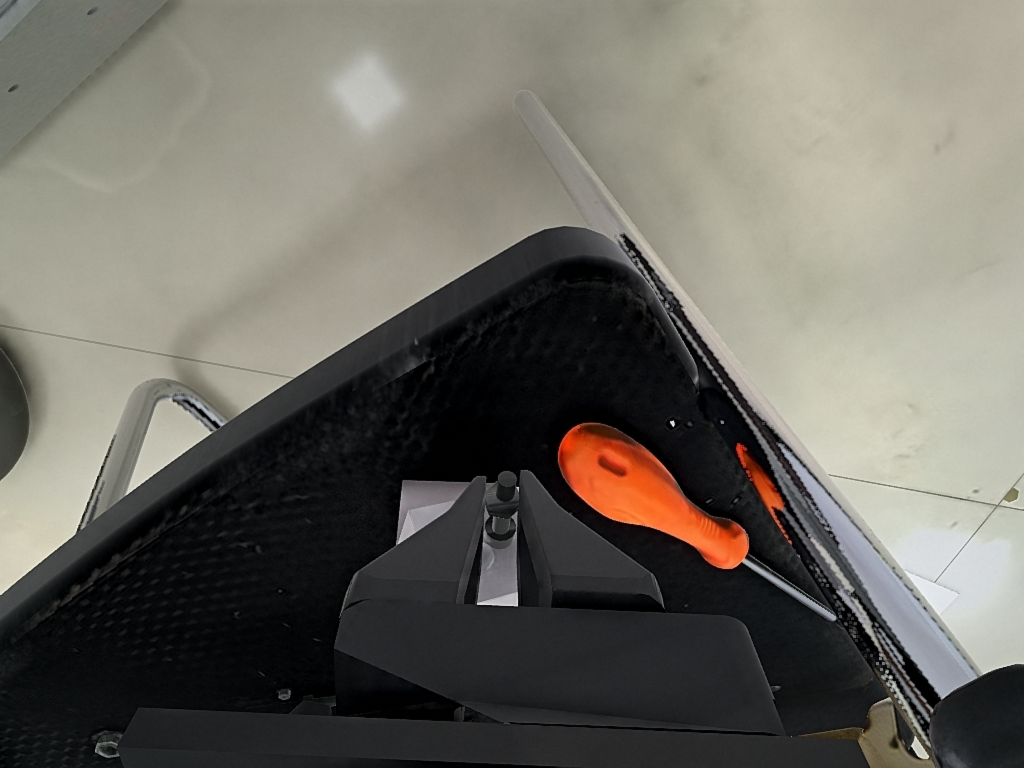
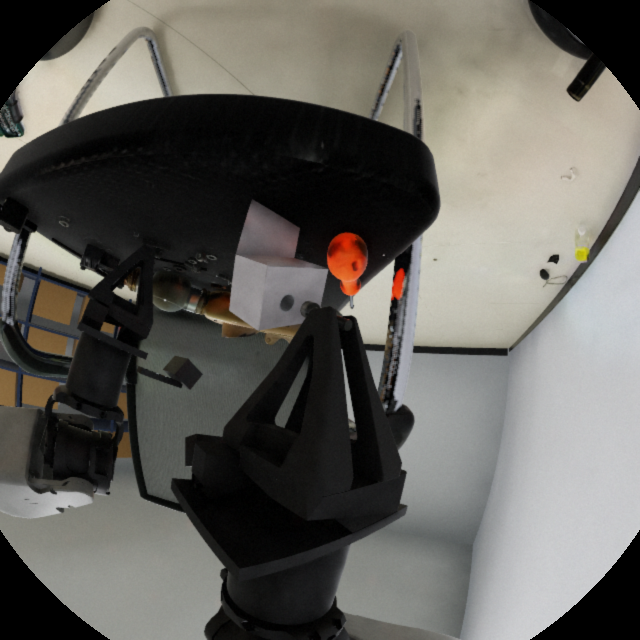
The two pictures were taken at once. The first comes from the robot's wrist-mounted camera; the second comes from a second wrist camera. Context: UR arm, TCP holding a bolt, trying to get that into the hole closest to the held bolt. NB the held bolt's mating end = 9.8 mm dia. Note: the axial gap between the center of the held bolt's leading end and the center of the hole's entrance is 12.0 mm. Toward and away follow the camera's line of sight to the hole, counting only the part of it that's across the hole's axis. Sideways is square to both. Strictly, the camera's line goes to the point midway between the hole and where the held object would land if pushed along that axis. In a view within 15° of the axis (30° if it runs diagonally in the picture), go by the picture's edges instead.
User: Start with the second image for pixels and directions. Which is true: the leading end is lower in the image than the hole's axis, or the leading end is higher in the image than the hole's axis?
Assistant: higher
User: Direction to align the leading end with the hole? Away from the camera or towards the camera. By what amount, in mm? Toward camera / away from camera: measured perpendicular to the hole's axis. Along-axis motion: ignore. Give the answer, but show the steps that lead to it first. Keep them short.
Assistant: The second image: leading end at [306, 308], hole at [287, 303]
The first image: leading end at [499, 536], hole at [479, 555]
Let g be the gap along the axis, d the offset away from the second image's camera, and s the offset downward in the second image
s ≈ -1.9 mm
In the second image it looks 11.1 mm out along the axis: 0.71 g + 0.7 d + 0.01 s = 11.1
In the first image it looks 2.6 mm across the axis (right is positive): 0.92 d + 0.4 s = 2.6
Solving: g = 12.1 mm, d = 3.7 mm
Answer: 3.7 mm towards
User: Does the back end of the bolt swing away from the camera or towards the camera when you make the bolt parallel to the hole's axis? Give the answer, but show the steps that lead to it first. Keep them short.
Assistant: Leading end at [306, 308]
30 mm back along its center line: [344, 323]
If it were straight, that would be at [349, 329]
The difference has a component of 5.9 px towards the camera
At about 1.07 px/mm, that's 5.9 / 1.07 = 5.5 mm
Its back end leans asin(5.5 / 30) = 11° that way, so its leading end points away from the camera
Answer: away
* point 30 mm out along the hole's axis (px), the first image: [502, 513]
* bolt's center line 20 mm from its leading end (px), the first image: [503, 502]
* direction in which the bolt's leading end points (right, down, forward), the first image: [-0.08, 0.66, 0.75]
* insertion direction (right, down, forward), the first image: [-0.26, 0.60, 0.75]
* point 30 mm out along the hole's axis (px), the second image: [325, 322]
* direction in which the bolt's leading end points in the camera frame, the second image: [-0.62, -0.26, 0.74]
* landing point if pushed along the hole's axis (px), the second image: [292, 302]
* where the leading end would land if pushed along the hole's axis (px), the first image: [490, 552]
